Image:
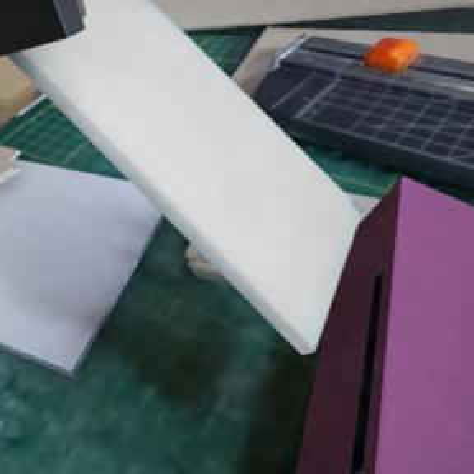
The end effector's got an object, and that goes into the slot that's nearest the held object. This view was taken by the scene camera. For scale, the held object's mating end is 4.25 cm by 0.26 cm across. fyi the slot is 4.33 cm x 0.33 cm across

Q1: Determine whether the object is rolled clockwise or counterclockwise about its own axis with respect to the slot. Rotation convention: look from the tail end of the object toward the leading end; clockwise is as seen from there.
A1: counterclockwise

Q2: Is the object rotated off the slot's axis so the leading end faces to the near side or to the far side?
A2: far side

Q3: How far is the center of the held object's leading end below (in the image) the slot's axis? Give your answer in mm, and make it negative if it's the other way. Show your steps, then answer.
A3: Leading end at [339, 273], slot at [369, 358]
Gap along the axis ≈ 11.6 mm
Pushed straight in, it lands at [404, 305]
Its miss has a component of 62.4 px toward the top of the picture
Scale that way ≈ 5.62 px/mm
Offset = 62.4 / 5.62 = 11.1 mm
Answer: -11.1
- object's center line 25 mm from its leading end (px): [242, 175]
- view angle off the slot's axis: 68°
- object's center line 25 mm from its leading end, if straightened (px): [212, 211]
